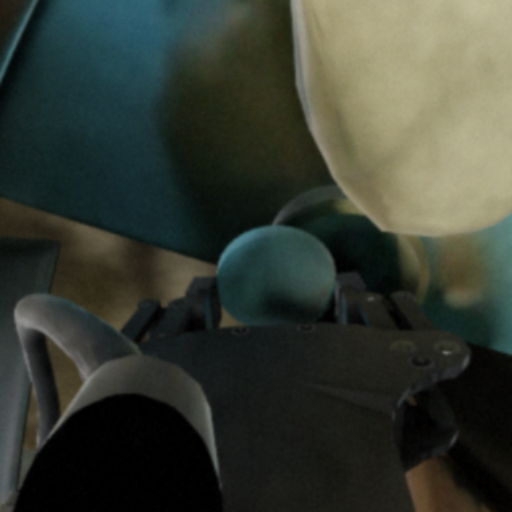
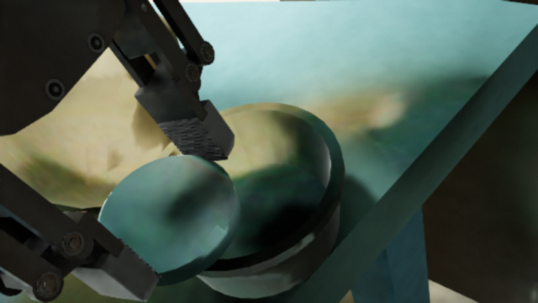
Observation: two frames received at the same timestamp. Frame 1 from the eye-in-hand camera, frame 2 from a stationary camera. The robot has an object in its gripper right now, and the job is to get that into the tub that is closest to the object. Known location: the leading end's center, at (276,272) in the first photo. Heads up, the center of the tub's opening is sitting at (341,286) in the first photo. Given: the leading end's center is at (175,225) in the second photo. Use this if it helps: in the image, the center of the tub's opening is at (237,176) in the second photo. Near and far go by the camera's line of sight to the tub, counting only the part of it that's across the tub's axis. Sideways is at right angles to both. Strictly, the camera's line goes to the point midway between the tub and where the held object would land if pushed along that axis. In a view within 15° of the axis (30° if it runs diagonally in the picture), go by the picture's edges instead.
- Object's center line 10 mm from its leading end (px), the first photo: (276,289)
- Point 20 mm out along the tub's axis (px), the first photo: (346,318)
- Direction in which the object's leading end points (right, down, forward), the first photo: [0.03, -0.56, 0.83]
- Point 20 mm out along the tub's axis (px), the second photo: (218,136)
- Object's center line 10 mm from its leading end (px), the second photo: (163,207)
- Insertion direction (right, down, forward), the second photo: [0.26, 0.66, 0.71]
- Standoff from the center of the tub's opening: 4 mm
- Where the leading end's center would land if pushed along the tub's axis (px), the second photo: (180,232)
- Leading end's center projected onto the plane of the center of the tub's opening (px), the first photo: (276,266)
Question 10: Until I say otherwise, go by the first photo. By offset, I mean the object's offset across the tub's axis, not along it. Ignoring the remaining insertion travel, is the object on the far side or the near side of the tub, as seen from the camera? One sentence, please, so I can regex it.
It is on the near side.
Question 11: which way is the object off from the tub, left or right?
left
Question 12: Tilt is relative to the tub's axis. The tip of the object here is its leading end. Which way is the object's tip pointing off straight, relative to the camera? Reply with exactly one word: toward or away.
toward
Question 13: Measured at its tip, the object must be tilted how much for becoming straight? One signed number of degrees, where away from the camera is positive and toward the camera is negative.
+3°
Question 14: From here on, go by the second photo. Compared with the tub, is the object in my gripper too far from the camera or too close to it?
It's too close to the camera.
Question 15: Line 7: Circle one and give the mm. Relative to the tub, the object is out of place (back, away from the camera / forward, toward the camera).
Forward, toward the camera, 9 mm
